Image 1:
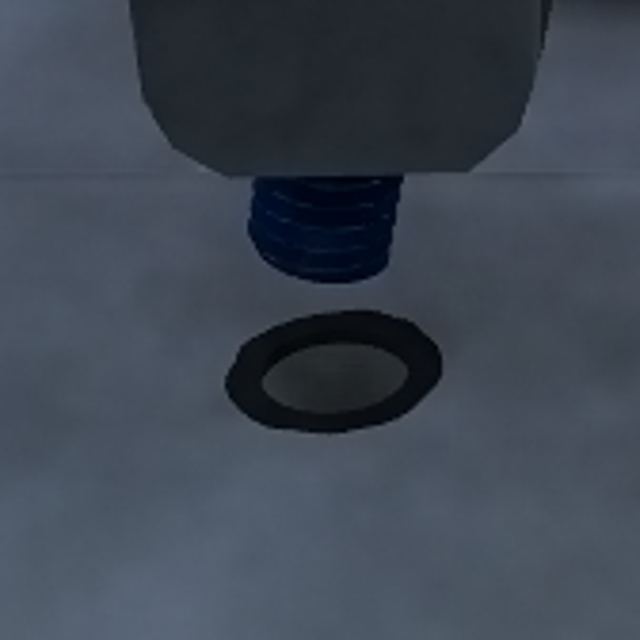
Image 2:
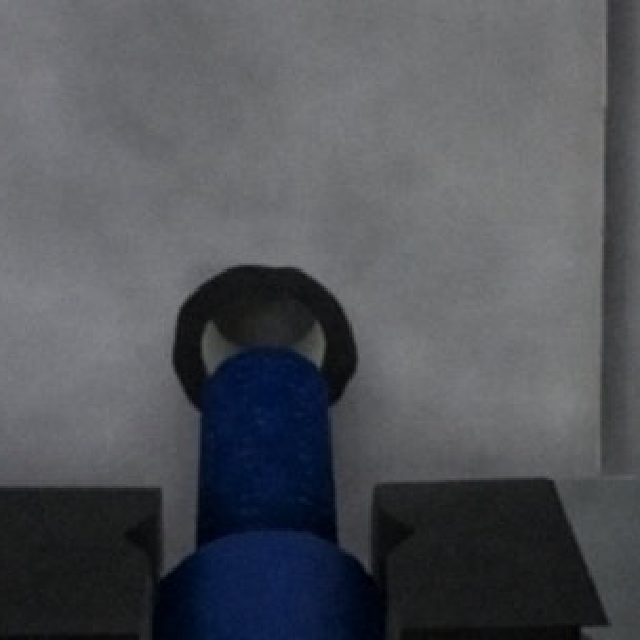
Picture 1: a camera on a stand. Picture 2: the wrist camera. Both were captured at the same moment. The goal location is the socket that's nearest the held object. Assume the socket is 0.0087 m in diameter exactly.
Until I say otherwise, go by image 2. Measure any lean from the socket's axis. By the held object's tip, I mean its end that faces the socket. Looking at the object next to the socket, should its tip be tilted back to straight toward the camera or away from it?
Its tip should be tilted back away from the camera.
